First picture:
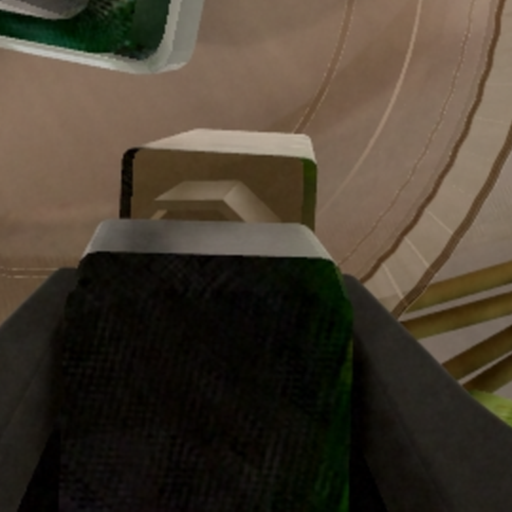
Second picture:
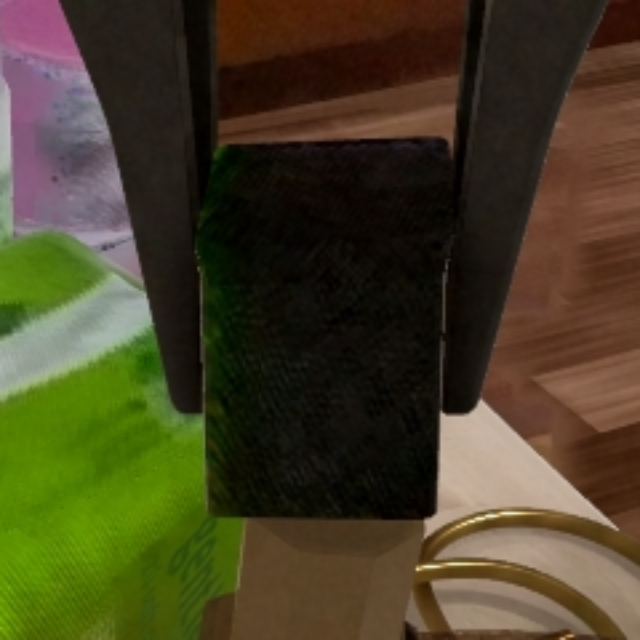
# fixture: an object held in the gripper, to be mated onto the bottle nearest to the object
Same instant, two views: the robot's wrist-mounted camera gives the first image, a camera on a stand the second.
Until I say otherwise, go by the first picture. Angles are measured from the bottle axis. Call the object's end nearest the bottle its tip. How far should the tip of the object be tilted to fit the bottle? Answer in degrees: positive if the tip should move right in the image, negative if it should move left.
+7.3°
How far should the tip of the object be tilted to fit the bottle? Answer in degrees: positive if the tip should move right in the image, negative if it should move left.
+7.3°
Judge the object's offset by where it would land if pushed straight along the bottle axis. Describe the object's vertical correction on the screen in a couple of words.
Move it up
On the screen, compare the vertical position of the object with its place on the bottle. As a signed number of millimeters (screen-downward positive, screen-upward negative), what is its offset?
+7 mm
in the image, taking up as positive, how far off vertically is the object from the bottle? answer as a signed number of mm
-7 mm
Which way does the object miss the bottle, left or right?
right
